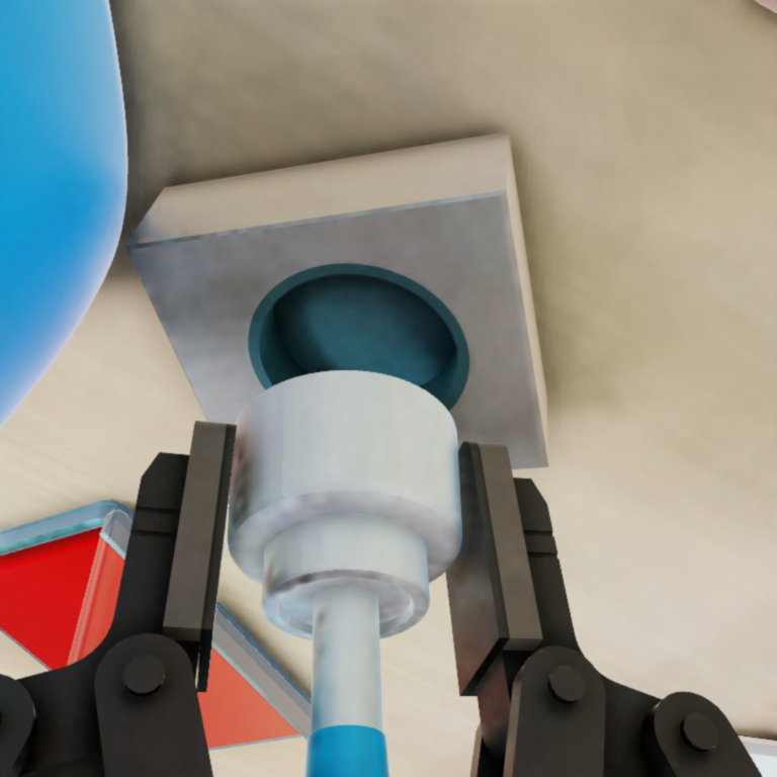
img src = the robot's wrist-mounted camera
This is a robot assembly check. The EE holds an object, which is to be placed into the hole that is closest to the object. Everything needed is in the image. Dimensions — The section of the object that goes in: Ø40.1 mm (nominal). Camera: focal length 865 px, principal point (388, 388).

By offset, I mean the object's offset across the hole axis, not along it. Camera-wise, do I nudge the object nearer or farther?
farther
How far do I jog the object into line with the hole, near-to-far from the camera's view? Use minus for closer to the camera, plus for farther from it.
+3.3 mm
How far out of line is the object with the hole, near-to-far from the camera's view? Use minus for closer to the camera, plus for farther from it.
-3.3 mm
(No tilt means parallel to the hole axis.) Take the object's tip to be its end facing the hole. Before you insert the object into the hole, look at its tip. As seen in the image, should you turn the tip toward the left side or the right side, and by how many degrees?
The right side, 11.3 degrees
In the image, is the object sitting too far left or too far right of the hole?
Right
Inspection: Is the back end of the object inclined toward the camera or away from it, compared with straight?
The back end is inclined 8.3° away from the camera.
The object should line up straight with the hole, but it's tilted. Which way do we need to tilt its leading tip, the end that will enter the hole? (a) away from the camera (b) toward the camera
a
